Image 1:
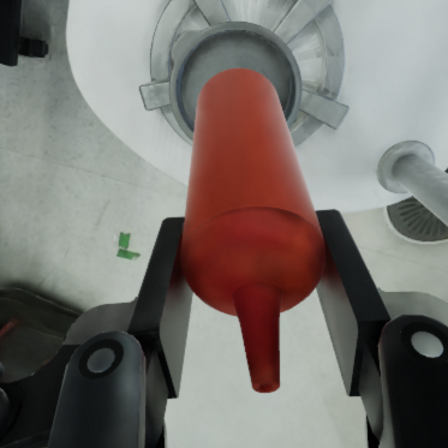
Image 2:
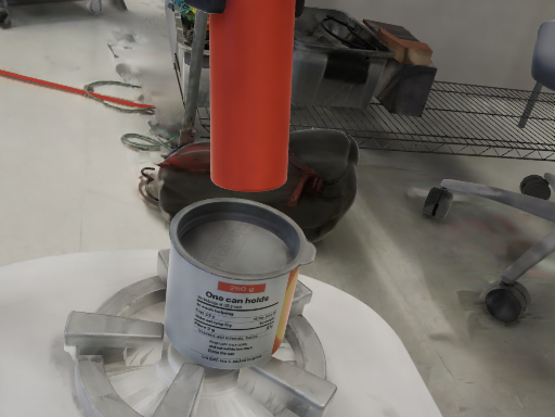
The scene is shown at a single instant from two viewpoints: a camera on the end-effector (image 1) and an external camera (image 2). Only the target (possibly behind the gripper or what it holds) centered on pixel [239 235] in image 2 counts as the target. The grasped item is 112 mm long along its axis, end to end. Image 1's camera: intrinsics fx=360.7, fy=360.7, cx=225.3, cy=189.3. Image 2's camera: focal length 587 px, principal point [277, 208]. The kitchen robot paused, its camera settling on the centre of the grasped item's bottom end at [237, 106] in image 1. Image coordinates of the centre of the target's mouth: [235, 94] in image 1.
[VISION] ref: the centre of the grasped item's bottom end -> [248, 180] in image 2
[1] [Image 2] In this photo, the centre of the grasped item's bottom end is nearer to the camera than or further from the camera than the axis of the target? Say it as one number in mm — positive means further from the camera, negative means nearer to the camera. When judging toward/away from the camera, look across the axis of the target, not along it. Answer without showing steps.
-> -0.3
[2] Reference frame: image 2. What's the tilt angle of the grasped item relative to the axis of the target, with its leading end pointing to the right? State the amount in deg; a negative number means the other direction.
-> 9
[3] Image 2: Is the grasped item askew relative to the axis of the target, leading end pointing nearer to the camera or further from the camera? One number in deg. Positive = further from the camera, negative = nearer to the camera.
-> -11
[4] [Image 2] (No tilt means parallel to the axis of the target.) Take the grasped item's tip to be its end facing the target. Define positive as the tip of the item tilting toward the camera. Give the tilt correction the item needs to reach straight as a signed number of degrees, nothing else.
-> -11
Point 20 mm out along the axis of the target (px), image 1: [236, 102]
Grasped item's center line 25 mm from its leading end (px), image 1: [240, 137]
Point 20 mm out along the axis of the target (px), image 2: [245, 199]
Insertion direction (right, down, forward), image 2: [-0.18, 0.84, 0.51]
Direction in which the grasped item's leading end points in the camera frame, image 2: [-0.04, 0.94, 0.35]
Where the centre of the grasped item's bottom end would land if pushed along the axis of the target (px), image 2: [238, 235]
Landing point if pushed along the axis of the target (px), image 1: [236, 94]
